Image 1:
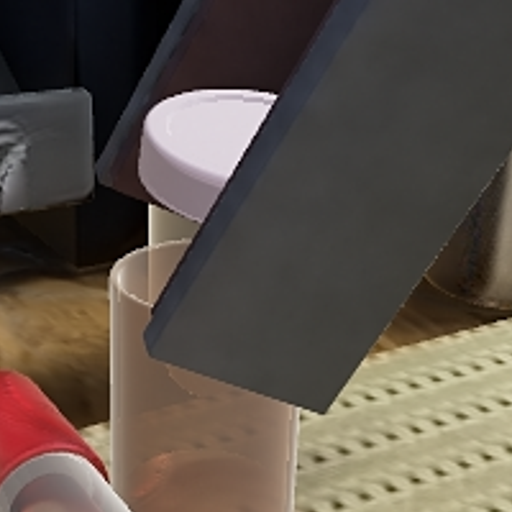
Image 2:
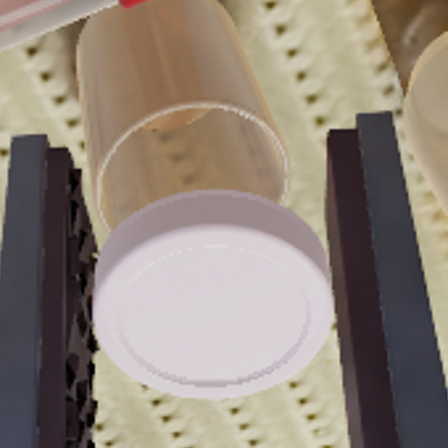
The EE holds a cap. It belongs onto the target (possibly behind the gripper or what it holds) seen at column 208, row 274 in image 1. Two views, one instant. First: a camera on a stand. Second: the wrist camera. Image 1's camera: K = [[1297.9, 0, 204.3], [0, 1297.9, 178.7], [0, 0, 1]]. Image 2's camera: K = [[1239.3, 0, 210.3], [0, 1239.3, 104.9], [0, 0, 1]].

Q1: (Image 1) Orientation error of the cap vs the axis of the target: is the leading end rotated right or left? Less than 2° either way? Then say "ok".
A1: Left

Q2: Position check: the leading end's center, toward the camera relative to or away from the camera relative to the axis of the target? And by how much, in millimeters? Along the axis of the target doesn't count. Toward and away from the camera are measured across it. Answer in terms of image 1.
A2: Away, 0.9 mm

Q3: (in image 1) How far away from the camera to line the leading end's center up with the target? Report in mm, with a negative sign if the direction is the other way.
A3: -0.9

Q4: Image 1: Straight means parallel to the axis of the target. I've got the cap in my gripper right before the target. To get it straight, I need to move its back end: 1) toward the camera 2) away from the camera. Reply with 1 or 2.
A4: 2

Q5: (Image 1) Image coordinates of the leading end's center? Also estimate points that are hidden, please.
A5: (248, 181)

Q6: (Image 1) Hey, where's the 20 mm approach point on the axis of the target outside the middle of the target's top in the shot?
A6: (212, 95)

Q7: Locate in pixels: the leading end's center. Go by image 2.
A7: (212, 279)

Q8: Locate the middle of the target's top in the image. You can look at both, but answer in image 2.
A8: (193, 187)

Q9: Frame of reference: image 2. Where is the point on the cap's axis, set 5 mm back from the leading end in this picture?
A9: (212, 314)

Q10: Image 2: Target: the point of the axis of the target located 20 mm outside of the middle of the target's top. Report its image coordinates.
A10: (227, 308)

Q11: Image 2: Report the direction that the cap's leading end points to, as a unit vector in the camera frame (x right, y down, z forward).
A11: [-0.01, -0.58, 0.82]

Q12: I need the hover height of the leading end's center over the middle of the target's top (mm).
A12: 10.4 mm

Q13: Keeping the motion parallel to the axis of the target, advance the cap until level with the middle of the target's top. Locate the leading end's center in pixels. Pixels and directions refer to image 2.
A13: (195, 219)

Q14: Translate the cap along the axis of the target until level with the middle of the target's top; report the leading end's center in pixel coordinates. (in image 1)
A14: (245, 272)

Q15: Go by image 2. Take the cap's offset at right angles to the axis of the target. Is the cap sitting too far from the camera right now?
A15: Yes

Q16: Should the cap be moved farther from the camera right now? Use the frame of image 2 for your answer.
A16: No

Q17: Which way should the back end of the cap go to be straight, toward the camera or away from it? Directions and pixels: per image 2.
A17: Toward the camera, by 3°.
